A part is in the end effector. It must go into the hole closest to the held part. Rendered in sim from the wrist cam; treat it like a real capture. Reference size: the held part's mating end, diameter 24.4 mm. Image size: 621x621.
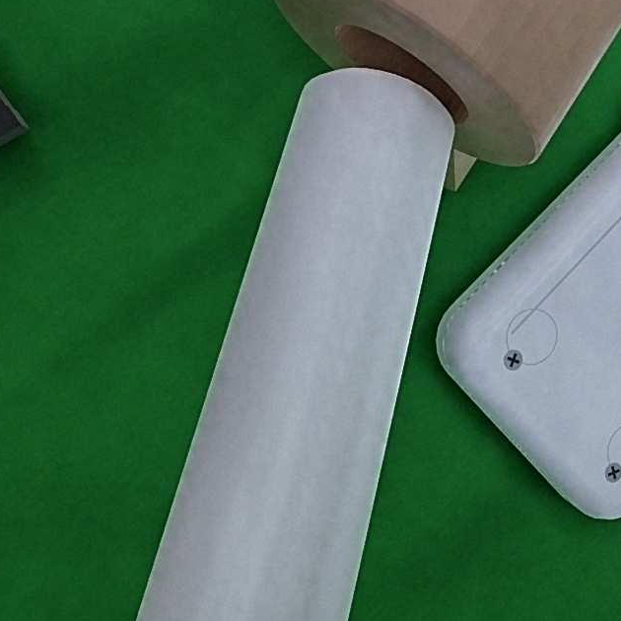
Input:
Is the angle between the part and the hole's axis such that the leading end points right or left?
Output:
left
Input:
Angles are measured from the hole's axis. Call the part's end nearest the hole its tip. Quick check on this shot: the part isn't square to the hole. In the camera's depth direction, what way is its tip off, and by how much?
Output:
Away from the camera, 18°
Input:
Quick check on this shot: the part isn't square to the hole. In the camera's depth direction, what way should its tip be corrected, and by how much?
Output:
Toward the camera, 18°
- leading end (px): [380, 108]
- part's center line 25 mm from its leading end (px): [341, 254]
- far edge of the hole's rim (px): [390, 93]
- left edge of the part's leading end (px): [306, 80]
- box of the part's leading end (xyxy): [304, 61, 456, 147]
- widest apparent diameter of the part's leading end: 156 px
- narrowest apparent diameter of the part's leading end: 77 px
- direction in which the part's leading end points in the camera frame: [0.20, -0.90, 0.40]
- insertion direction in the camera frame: [0.54, -0.83, 0.17]
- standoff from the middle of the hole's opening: 6.2 mm
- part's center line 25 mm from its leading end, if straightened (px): [289, 241]
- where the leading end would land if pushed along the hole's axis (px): [402, 76]
